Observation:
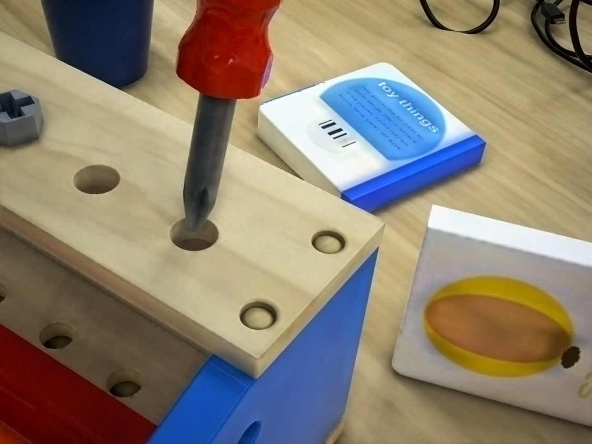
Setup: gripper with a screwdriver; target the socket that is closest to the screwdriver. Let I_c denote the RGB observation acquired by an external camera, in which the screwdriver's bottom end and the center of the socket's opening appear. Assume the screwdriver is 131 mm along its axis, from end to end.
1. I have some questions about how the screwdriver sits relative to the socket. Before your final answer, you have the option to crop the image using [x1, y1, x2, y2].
[140, 170, 260, 290]
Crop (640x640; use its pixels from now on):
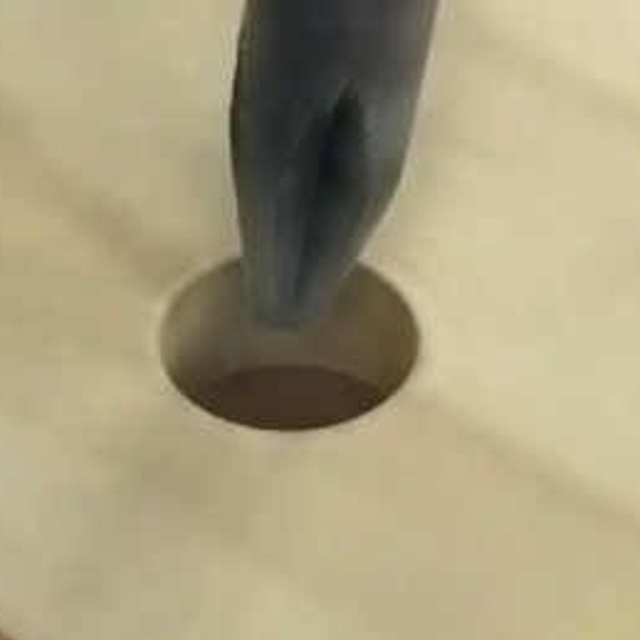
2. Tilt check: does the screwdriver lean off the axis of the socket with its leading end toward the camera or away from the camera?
toward
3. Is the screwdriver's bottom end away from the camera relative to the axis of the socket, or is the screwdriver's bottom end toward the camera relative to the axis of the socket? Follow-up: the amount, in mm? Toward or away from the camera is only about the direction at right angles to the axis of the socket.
toward, 0.6 mm
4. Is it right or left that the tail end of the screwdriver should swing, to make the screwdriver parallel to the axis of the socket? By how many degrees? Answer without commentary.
left, 8°
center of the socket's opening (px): [288, 337]
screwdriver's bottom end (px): [283, 313]
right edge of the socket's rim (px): [418, 336]
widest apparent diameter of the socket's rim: 258 px
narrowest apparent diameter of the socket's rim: 177 px
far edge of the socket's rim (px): [288, 249]
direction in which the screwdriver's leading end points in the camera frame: [-0.22, 0.78, 0.59]
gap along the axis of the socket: 2.4 mm
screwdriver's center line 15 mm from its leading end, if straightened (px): [282, 114]
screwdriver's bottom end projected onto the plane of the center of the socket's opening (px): [283, 344]
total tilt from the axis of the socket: 10°
